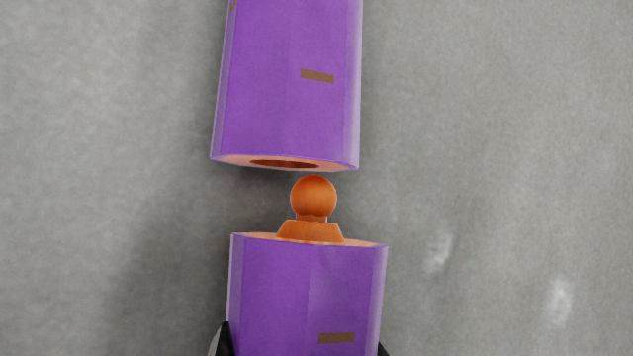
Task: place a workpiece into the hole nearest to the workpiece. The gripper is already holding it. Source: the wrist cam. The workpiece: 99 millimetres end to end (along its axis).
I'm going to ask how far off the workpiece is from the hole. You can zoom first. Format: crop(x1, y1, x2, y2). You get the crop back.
crop(190, 80, 450, 340)
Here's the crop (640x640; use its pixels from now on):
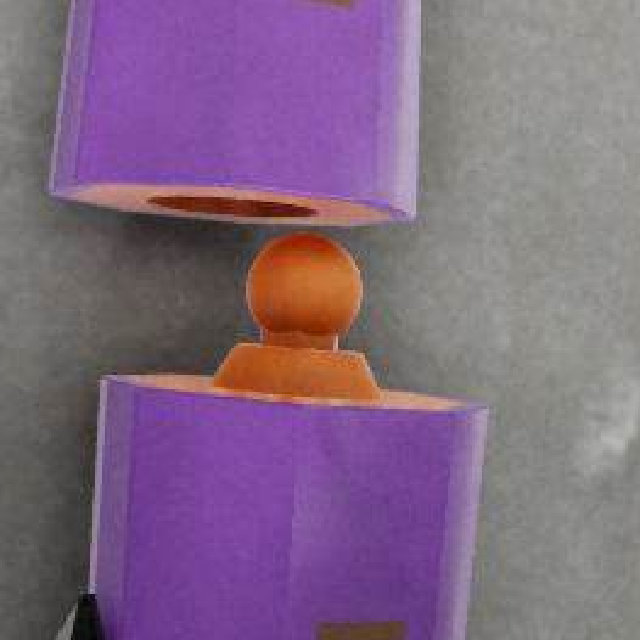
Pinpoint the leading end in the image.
(308, 233)
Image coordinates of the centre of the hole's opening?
(233, 206)
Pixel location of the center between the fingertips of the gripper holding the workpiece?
(238, 615)
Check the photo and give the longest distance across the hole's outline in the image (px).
166
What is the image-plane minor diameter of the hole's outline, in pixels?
15
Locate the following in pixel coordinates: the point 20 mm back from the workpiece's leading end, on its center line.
(291, 444)
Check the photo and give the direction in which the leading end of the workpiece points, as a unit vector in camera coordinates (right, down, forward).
[0.08, -0.99, 0.08]
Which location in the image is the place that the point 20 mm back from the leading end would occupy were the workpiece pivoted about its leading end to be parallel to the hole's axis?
(293, 443)
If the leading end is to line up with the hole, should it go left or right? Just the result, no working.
Left
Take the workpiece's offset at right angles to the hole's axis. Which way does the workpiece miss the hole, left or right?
right
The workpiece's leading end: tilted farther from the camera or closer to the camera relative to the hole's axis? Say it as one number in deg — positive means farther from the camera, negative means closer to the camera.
0.9
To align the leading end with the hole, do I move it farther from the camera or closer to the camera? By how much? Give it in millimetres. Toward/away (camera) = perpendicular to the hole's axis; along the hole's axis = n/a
Can't tell exactly from this view: somewhere between 1 mm closer and 10 mm farther. A closer look or another angle would help.
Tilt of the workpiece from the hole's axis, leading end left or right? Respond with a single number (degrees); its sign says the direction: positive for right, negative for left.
0.5
